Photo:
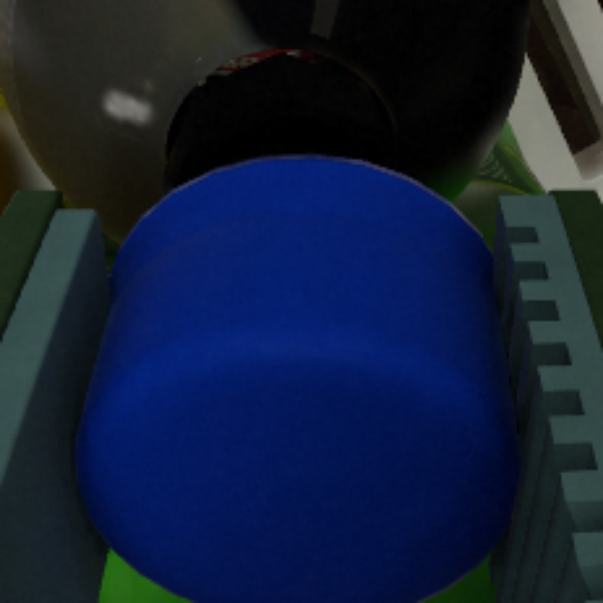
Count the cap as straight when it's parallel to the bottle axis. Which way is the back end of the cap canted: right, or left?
It's canted left.
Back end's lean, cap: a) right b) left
b
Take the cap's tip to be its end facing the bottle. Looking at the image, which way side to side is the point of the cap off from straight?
Right
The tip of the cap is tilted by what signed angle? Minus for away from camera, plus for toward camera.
+8°
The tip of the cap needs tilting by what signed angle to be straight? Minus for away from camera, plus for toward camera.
-8°
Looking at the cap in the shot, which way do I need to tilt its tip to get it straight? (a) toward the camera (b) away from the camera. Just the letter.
b
